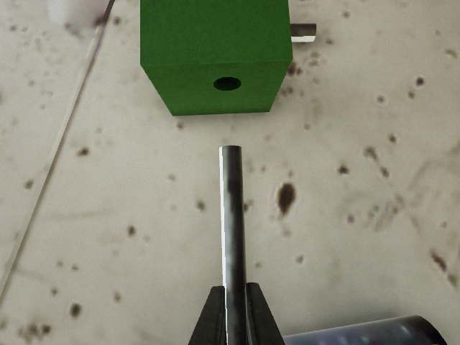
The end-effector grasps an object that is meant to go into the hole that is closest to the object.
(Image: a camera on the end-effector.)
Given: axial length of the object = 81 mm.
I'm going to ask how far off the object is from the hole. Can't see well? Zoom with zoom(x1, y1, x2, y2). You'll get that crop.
zoom(120, 70, 300, 250)
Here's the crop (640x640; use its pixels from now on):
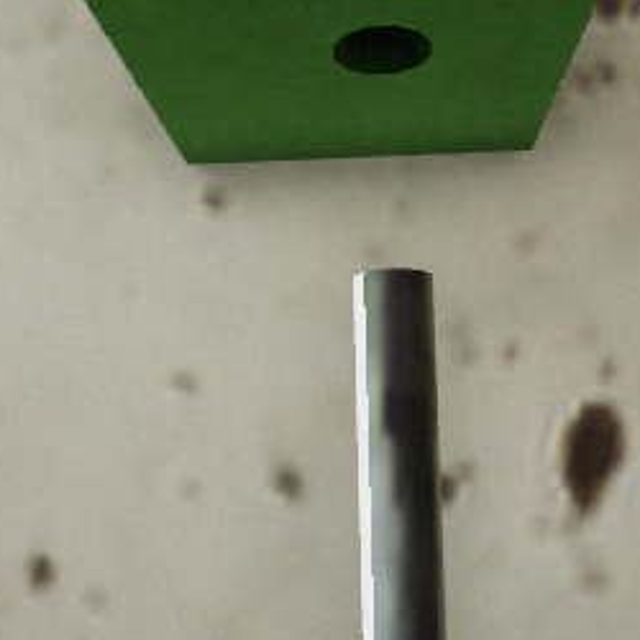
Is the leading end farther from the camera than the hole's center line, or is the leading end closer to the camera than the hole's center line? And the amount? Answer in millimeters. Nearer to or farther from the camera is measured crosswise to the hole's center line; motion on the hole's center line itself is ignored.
farther, 0.6 mm
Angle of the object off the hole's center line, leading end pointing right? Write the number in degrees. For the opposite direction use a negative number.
+1
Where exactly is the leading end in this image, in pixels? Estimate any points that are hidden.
(393, 277)
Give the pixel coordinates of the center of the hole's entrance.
(382, 51)
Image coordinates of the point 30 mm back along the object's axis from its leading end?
(401, 545)
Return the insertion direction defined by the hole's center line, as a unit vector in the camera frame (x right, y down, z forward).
[-0.05, -0.99, 0.13]
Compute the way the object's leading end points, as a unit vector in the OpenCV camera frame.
[-0.03, -0.99, 0.13]
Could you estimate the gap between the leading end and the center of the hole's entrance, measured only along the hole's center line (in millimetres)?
27.1 mm
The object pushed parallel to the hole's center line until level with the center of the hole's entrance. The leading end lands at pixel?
(382, 53)
